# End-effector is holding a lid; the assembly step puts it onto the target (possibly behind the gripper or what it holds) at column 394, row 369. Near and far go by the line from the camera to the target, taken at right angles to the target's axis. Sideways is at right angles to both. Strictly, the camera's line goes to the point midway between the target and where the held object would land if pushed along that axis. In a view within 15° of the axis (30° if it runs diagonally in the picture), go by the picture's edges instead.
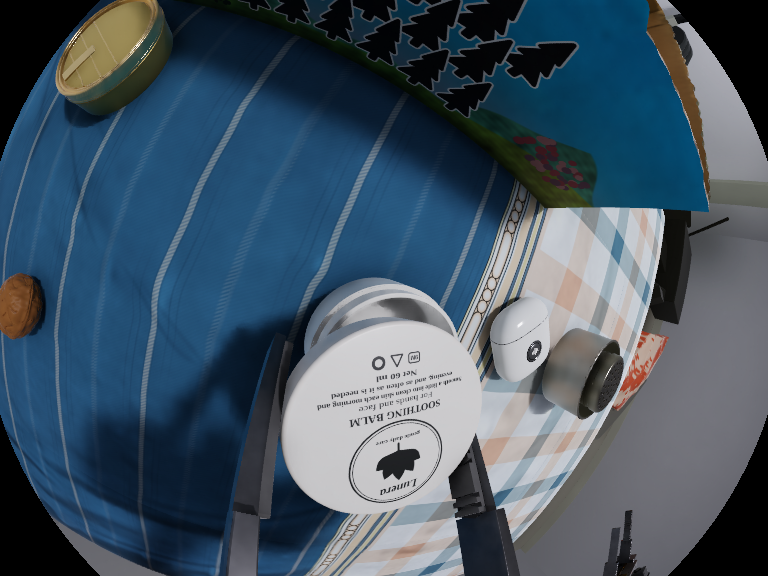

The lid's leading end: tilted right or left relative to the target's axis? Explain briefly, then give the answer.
Leading end at (382, 417)
10 mm back along its center line: (395, 429)
If it were straight, that would be at (392, 434)
The difference has a component of 5.0 px right
At about 3.19 px/mm, that's 5.0 / 3.19 = 1.6 mm
Its rear end leans asin(1.6 / 10) = 9° that way, so its leading end points left
So: Left
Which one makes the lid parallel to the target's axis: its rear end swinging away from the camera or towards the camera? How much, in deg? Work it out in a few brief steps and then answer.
Leading end at (382, 417)
10 mm back along its center line: (395, 429)
If it were straight, that would be at (392, 434)
The difference has a component of 2.2 px towards the camera
At about 2.25 px/mm, that's 2.2 / 2.25 = 1.0 mm
Its rear end leans asin(1.0 / 10) = 6° that way, so its leading end points away from the camera
So: Away, 6°
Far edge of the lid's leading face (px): (427, 467)
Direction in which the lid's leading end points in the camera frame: [-0.41, 0.01, 0.91]
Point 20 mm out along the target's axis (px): (415, 393)
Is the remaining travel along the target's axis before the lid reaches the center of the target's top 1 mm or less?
No
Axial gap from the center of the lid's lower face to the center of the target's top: 22.1 mm
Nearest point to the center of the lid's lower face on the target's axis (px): (417, 396)
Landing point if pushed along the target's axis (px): (364, 387)
